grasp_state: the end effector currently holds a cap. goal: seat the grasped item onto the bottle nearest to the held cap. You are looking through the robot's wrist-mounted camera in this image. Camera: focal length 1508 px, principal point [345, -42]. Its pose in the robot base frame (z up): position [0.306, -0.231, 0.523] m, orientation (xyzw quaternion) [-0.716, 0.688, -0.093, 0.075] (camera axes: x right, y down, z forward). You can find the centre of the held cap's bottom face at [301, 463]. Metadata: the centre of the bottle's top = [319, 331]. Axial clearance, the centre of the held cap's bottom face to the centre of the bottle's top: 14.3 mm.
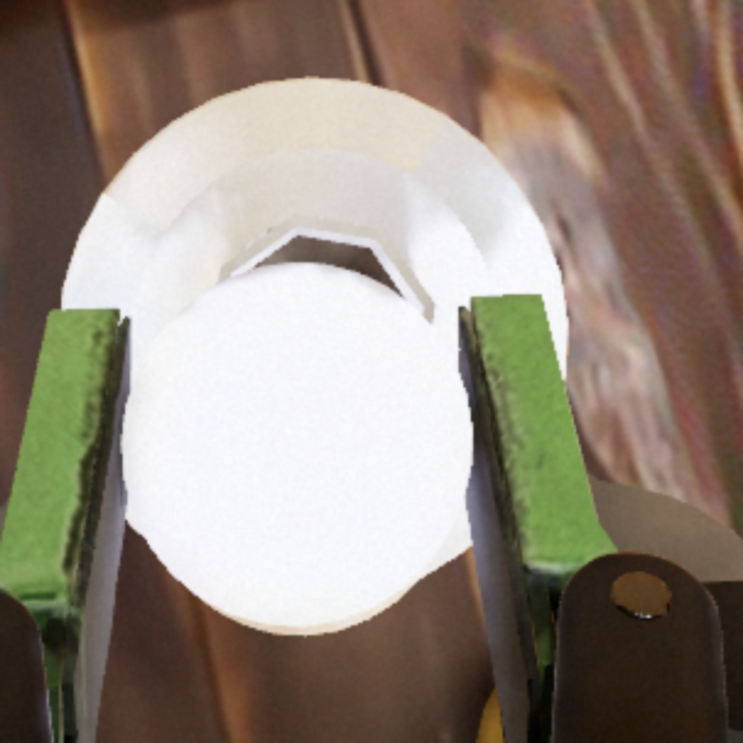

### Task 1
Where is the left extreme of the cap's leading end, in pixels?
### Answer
[144, 464]
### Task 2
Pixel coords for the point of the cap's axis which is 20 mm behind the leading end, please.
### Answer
[296, 432]
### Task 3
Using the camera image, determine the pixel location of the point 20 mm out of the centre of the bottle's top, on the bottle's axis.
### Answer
[322, 332]
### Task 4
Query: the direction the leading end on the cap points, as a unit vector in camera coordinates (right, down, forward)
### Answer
[0.00, 0.45, 0.90]
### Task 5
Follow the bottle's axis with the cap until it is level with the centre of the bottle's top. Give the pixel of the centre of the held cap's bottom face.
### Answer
[301, 452]
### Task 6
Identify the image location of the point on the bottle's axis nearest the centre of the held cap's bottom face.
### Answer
[321, 332]
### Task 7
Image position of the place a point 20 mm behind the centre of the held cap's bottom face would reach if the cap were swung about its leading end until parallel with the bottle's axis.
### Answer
[302, 482]
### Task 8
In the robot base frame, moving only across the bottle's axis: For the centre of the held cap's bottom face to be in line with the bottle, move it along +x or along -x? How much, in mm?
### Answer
+x, 13 mm
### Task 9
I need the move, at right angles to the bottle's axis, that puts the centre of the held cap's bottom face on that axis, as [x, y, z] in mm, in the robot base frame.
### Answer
[13.4, -1.6, 0.0]
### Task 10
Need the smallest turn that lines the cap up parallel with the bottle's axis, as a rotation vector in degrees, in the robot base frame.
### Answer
[2, -13, 0]
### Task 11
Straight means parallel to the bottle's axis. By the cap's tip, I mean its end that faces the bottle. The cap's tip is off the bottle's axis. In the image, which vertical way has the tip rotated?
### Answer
Down
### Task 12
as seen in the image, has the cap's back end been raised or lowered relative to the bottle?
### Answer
it's been raised.
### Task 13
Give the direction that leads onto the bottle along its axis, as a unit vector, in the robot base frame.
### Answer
[0.00, 0.00, -1.00]
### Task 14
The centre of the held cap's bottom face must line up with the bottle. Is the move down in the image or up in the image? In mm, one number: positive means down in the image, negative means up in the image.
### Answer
-13
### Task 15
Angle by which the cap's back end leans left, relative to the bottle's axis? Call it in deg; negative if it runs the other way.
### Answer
2
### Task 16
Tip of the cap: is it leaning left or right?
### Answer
Right.
